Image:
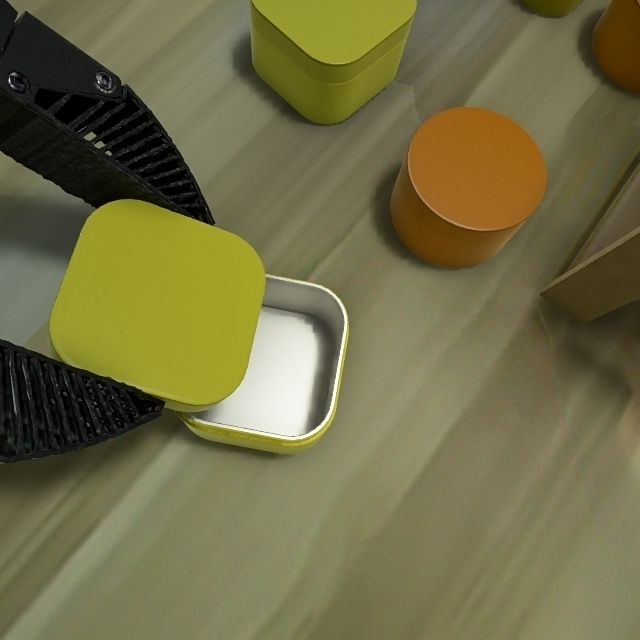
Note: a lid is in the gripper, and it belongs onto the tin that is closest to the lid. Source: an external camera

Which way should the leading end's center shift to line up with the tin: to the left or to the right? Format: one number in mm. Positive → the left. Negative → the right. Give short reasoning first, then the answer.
Leading end at (159, 311), tin at (261, 350)
Gap along the axis ≈ 15.1 mm
Pushed straight on, it lands at (167, 326)
Its miss has a component of 84.7 px to the left
Scale that way ≈ 3.16 px/mm
Offset = 84.7 / 3.16 = 26.8 mm
=> -26.8
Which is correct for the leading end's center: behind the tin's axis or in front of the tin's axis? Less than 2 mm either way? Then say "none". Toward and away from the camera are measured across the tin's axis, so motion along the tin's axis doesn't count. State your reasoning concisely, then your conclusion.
Leading end at (159, 311), tin at (261, 350)
Gap along the axis ≈ 15.1 mm
Pushed straight on, it lands at (167, 326)
Its miss has a component of 47.4 px away from the viewer
Scale that way ≈ 2.98 px/mm
Offset = 47.4 / 2.98 = 15.9 mm
=> Behind
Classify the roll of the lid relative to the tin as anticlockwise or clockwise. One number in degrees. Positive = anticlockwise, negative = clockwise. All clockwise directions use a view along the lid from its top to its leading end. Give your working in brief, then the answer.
Across its leading end, its midline runs from (65, 281) to (246, 338)
Matched to the tin, that would run from (64, 283) to (246, 336)
So it's rolled about 1° clockwise
=> -1
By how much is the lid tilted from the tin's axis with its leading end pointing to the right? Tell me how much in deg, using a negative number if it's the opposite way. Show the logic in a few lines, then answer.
Leading end at (159, 311)
10 mm back along its center line: (166, 299)
If it were straight, that would be at (154, 299)
The difference has a component of 11.5 px to the right
At about 3.62 px/mm, that's 11.5 / 3.62 = 3.2 mm
Its top leans asin(3.2 / 10) = 19° that way, so its leading end points to the left
=> -19
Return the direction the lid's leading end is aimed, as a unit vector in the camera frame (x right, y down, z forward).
[-0.40, 0.31, 0.86]
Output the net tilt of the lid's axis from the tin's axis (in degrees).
19
